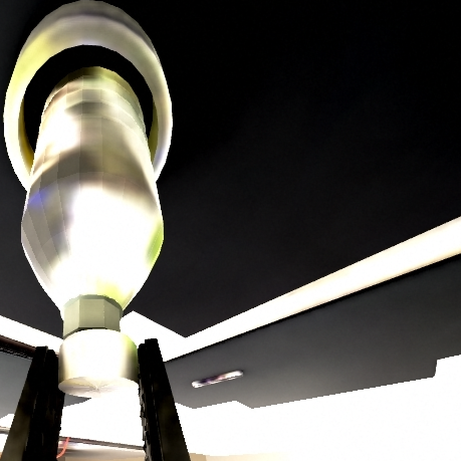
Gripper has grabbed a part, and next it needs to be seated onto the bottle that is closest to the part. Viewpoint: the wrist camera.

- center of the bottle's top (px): [92, 342]
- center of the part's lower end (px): [98, 345]
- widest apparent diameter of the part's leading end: 75 px
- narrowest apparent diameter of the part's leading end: 32 px
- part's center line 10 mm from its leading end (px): [98, 371]
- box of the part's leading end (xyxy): [60, 327, 135, 359]
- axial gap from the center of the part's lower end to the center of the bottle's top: 3.4 mm
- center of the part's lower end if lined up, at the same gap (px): [92, 350]
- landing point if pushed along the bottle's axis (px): [98, 337]
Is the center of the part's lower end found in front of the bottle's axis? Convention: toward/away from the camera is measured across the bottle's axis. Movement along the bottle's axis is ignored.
yes
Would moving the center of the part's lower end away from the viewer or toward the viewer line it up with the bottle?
away
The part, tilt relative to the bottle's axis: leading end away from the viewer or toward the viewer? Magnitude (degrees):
toward, 3 degrees
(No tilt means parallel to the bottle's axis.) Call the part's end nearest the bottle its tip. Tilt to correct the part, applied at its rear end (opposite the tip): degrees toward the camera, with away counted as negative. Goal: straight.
3°
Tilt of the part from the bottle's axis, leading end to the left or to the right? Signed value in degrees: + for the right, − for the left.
0
